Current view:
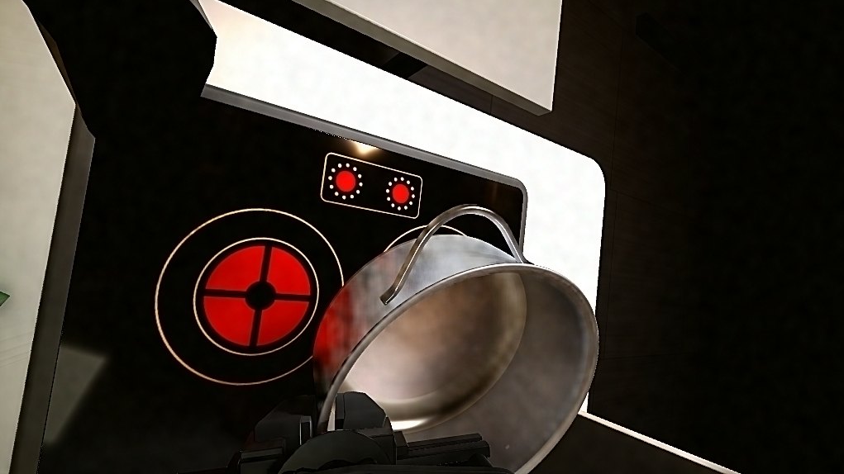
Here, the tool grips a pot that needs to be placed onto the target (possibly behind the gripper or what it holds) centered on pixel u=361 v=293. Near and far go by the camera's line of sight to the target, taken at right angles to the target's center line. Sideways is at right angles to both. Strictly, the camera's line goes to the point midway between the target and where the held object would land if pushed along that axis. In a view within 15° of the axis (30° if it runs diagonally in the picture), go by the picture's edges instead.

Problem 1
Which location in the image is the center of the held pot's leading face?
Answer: [423, 331]
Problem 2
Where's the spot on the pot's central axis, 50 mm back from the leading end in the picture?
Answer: [472, 402]
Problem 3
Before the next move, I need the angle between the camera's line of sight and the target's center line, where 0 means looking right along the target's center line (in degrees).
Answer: 26°
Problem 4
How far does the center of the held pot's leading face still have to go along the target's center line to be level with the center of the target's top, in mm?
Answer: 52.7 mm
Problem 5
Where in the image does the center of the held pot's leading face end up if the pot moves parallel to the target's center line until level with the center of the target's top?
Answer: [375, 313]
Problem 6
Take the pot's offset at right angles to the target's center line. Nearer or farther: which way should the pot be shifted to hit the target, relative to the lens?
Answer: Nearer
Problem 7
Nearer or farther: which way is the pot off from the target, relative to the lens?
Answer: Farther
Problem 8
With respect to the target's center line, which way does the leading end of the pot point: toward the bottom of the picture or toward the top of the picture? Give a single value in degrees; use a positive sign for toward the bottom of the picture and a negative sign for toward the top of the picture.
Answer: -22
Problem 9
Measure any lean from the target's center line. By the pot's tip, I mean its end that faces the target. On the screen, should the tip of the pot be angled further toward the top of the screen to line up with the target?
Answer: No
